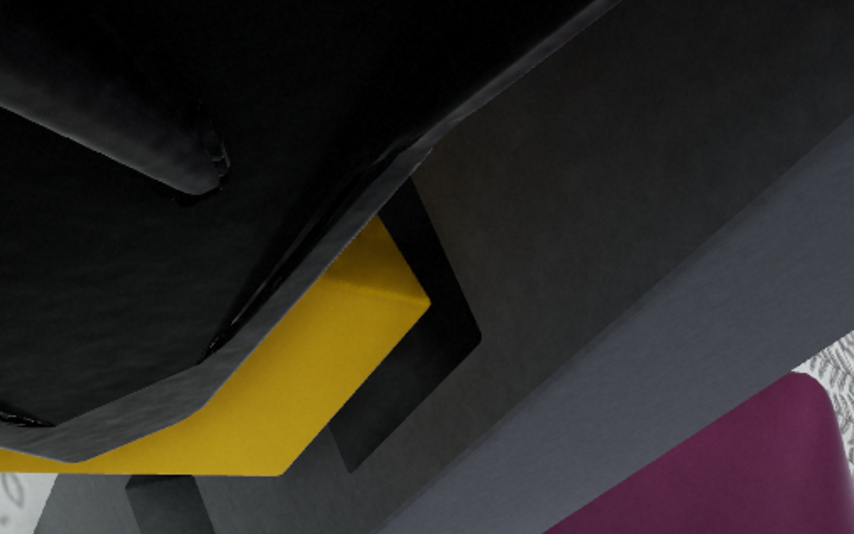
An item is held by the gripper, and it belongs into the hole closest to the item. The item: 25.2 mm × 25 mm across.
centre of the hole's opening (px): [354, 289]
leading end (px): [301, 299]
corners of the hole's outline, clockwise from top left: [361, 66], [484, 339], [349, 475], [257, 251]
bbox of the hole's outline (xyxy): [257, 66, 484, 475]
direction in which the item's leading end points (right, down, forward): [0.65, -0.04, 0.76]
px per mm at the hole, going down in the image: 10.2
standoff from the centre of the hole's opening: 6 mm
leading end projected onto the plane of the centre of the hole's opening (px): [353, 294]
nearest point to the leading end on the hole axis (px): [302, 294]

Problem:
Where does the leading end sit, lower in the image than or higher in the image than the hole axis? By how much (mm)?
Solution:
0 mm

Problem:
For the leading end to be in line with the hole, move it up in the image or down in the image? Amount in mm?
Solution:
0 mm

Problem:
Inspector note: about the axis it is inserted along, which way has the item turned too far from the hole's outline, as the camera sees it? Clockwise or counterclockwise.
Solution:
counterclockwise

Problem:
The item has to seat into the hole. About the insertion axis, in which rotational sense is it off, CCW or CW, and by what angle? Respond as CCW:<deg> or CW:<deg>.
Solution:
CCW:11.4

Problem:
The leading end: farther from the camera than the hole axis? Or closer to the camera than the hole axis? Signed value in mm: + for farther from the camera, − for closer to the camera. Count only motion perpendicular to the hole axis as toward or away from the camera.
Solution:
0

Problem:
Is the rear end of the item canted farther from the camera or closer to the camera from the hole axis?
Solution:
closer

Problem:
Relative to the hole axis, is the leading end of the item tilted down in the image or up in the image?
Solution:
down

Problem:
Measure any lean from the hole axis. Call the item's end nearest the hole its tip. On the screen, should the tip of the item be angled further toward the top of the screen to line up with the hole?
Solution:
Yes
